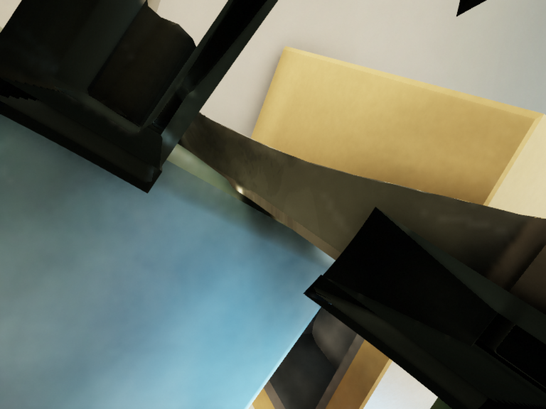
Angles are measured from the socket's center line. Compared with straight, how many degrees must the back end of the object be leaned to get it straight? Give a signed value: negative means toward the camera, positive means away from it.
+15°

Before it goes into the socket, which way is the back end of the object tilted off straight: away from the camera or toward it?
The back end is tilted 15° toward the camera.

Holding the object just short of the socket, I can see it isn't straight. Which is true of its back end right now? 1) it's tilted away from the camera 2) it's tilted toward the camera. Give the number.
2

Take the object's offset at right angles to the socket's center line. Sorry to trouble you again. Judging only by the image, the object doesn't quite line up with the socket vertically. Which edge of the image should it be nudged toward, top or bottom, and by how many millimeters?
Top, 2 mm

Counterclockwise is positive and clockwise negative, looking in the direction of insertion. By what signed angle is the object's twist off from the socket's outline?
+3°

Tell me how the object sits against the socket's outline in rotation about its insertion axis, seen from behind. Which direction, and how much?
Counterclockwise, 3 degrees

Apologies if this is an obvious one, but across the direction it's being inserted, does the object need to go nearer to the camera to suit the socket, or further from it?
nearer

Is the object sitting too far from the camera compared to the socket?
Yes

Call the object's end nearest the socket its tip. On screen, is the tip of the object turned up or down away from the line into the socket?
down
